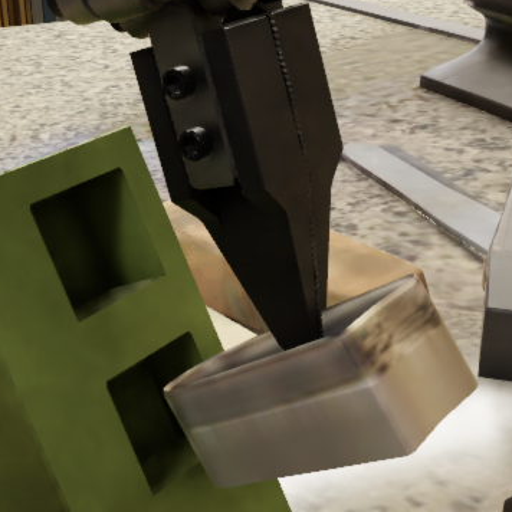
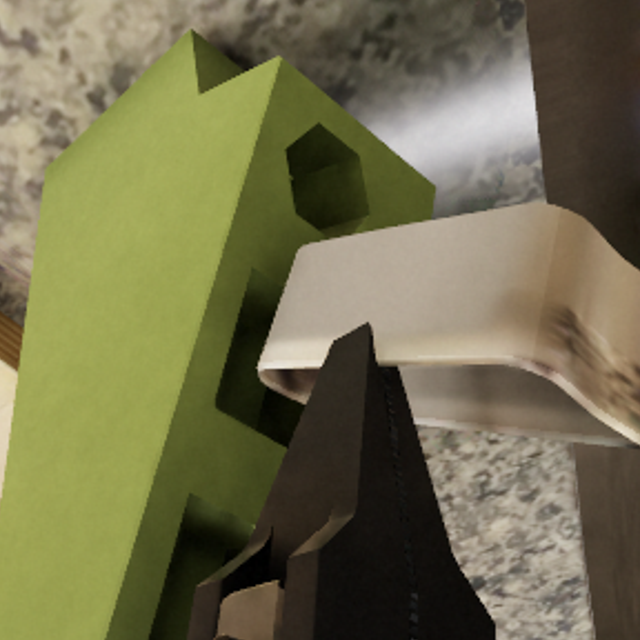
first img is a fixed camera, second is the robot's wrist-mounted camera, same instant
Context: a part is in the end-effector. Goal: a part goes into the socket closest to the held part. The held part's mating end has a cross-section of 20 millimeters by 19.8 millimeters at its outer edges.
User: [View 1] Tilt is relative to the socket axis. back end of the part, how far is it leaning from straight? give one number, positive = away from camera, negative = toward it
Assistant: -3°
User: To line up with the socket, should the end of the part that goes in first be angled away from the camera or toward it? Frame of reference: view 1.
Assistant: toward
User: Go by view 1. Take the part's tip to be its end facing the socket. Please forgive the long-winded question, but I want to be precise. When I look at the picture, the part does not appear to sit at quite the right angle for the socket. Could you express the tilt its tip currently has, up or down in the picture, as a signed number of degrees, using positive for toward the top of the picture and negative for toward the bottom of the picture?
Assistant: -8°
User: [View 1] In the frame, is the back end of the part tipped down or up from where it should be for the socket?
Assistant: up
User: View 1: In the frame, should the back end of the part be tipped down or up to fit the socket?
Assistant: down
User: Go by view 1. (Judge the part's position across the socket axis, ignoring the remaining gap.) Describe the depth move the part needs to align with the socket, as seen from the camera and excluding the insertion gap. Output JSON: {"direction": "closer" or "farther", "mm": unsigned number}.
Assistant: {"direction": "closer", "mm": 4}
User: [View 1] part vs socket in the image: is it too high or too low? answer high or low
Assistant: low
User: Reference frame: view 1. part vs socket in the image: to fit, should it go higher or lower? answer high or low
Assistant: high
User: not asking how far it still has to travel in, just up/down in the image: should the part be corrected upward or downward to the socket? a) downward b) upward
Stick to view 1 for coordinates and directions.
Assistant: b
